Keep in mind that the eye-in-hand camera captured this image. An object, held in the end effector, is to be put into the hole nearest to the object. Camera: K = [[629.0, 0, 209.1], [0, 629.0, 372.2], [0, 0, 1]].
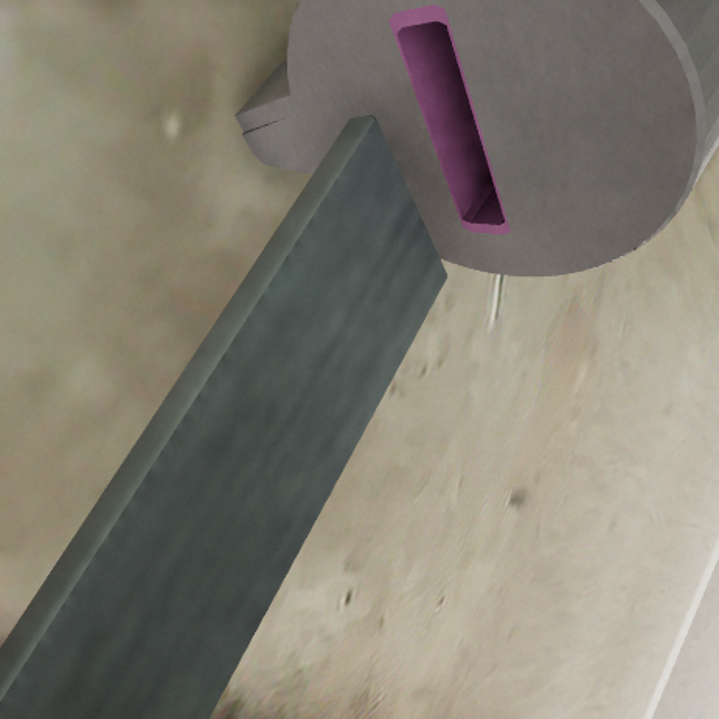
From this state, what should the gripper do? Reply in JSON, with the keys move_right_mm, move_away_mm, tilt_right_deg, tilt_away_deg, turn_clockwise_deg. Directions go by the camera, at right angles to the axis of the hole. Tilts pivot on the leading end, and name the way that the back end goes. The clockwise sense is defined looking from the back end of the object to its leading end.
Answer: {"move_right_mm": 0.1, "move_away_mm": -1.5, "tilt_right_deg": -5, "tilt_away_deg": 2, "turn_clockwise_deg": 1}
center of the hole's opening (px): x=455, y=135
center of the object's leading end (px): x=404, y=202
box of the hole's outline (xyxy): [394, 19, 506, 225]
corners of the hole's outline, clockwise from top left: x=394, y=28, x=444, y=19, x=506, y=225, x=463, y=222
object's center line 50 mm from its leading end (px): x=156, y=621
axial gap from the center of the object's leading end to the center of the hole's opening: 9.5 mm
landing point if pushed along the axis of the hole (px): x=448, y=143
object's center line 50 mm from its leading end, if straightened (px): x=117, y=590
